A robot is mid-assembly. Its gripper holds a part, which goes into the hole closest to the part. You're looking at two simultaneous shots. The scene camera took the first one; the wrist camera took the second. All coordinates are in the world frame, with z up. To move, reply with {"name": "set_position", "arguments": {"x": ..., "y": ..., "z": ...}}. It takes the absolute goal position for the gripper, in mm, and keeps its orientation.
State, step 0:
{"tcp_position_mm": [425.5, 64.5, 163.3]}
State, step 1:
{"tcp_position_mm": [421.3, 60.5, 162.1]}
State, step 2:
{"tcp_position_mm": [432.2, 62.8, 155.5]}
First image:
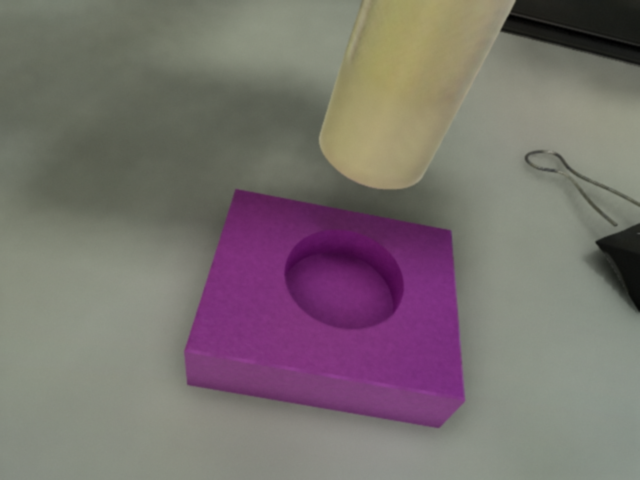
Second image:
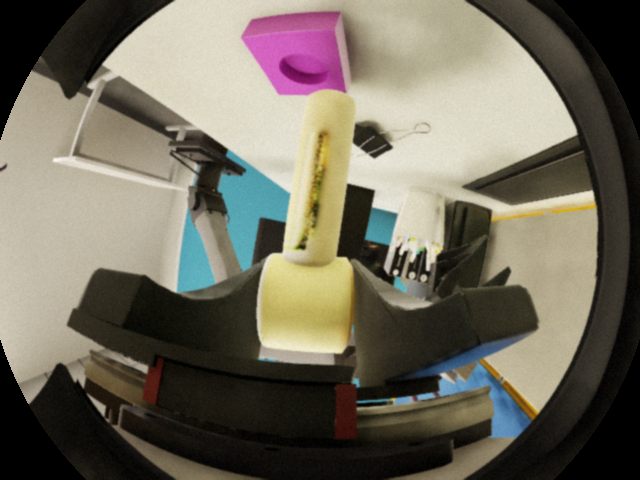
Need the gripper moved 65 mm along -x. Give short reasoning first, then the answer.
Now at [432.2, 62.8, 155.5]
Move by [-65.0, 0.0, 0.0]
x: 432.2 - 65.0 = 367.2
y: 62.8 + 0.0 = 62.8
z: 155.5 + 0.0 = 155.5
=> {"name": "set_position", "arguments": {"x": 367.2, "y": 62.8, "z": 155.5}}
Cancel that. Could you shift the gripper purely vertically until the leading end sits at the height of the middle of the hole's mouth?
{"name": "set_position", "arguments": {"x": 432.2, "y": 62.8, "z": 131.4}}
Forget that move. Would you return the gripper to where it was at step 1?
{"name": "set_position", "arguments": {"x": 421.3, "y": 60.5, "z": 162.1}}
